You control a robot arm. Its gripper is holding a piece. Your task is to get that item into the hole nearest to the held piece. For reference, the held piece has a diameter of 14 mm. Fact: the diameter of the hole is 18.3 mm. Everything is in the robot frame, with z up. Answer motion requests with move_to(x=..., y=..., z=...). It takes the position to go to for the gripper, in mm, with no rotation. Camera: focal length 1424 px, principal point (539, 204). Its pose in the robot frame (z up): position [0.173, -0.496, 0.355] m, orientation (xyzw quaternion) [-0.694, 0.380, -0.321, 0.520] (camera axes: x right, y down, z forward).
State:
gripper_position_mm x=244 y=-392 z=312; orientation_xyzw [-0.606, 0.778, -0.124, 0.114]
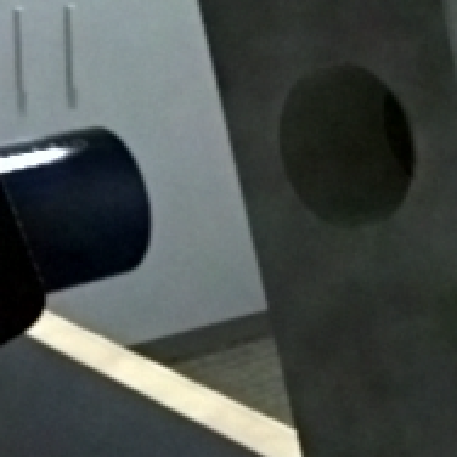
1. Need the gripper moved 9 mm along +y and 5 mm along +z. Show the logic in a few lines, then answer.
Now at x=244 y=-392 z=312
Move by x=0 y=9 z=5
x: 244 + 0 = 244
y: -392 + 9 = -383
z: 312 + 5 = 317
Answer: move_to(x=244, y=-383, z=317)
